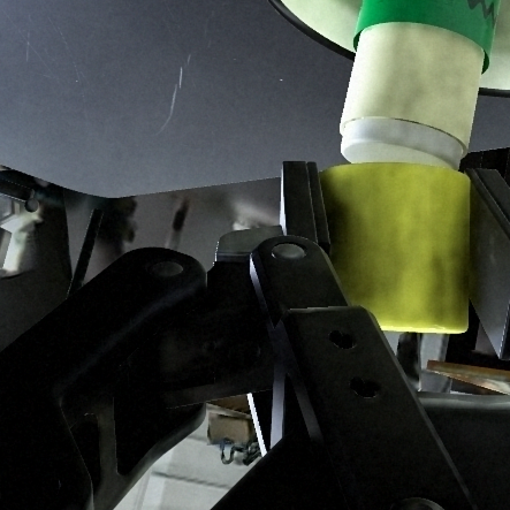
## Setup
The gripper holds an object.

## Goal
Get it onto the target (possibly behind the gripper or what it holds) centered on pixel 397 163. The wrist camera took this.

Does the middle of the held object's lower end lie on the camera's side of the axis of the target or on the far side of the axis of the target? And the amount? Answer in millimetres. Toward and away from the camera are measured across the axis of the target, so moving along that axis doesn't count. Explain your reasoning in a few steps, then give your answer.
Leading end at (393, 178), target at (397, 163)
Gap along the axis ≈ 4.8 mm
Pushed straight on, it lands at (397, 156)
Its miss has a component of 7.0 px towards the camera
Scale that way ≈ 1.45 px/mm
Offset = 7.0 / 1.45 = 4.8 mm
Answer: camera's side, 4.8 mm

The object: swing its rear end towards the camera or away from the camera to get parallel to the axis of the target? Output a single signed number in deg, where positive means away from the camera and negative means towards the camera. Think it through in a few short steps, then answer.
If it were straight, the object would be seen about 74° from end-on
It's seen about 78° from end-on
Its rear end leans 78 - 74 = 4° away from the camera, so its leading end points towards the camera
Answer: -4

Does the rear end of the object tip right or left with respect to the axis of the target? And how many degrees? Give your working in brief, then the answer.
Leading end at (393, 178)
20 mm back along its center line: (390, 278)
If it were straight, that would be at (373, 274)
The difference has a component of 17.8 px right
At about 5.18 px/mm, that's 17.8 / 5.18 = 3.4 mm
Its rear end leans asin(3.4 / 20) = 10° that way, so its leading end points left
Answer: right, 10 degrees
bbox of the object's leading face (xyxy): [318, 161, 469, 192]
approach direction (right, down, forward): [0.24, -0.93, 0.27]
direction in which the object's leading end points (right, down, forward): [0.06, -0.97, 0.22]
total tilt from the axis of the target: 11 degrees
